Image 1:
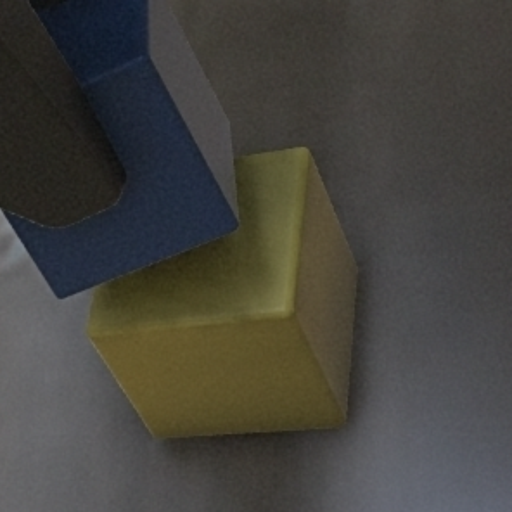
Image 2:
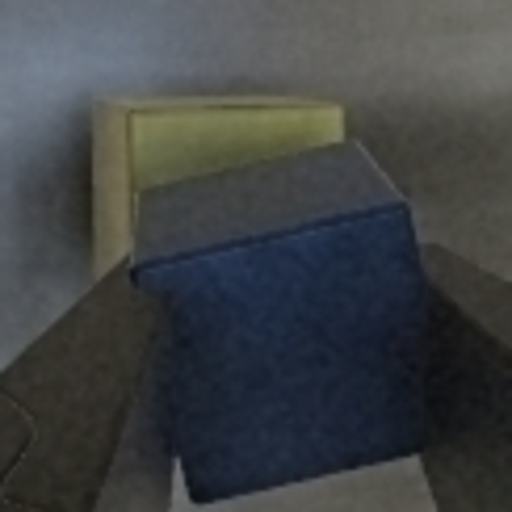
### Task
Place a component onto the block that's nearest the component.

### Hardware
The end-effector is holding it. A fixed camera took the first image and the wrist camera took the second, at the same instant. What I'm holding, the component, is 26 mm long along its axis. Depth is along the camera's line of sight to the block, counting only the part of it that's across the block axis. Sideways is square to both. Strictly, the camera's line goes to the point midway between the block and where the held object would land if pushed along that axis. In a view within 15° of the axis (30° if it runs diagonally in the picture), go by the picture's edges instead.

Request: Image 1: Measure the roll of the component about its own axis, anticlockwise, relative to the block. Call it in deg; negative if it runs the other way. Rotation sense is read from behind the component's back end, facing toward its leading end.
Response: 14
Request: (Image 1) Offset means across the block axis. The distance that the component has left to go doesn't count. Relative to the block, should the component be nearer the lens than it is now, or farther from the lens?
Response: Nearer
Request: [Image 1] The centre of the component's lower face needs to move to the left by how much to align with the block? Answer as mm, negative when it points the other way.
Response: -4
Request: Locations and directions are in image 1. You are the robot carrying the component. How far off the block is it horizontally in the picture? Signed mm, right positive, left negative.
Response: -4 mm
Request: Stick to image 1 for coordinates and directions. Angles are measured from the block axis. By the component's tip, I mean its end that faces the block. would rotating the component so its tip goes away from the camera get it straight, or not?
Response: yes
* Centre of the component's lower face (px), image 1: (146,211)
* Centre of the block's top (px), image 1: (195,238)
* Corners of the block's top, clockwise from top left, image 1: (111,172), (310,141), (292,313), (81,334)
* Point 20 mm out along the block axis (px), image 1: (143,137)
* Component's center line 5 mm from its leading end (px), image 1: (129,181)
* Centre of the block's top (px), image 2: (241,218)
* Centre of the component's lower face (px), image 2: (269,262)
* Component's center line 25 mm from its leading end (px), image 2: (296,355)
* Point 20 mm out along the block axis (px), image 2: (298,248)
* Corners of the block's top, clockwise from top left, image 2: (127,107), (347,102), (348,323), (130,340)
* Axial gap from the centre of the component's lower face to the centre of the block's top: 8 mm
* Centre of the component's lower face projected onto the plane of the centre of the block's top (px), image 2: (249,250)
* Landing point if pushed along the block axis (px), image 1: (166,247)
